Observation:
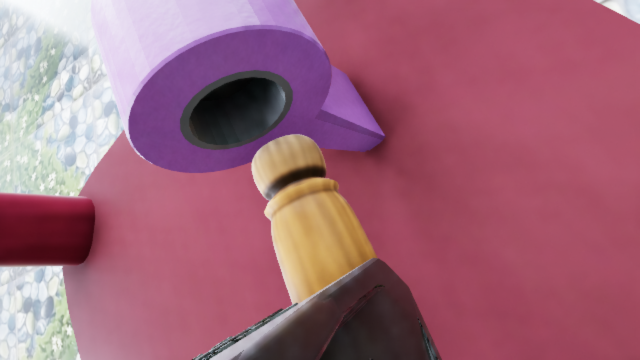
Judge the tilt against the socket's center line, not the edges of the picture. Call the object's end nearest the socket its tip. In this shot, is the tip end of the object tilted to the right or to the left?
It's tilted to the right.

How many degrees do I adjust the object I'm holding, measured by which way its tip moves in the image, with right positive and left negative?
-4°

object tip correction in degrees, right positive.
-4

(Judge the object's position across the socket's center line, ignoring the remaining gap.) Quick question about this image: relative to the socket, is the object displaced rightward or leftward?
It's displaced rightward.

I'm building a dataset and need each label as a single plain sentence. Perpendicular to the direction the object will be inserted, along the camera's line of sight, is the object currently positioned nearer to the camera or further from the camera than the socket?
It is positioned further from the camera.
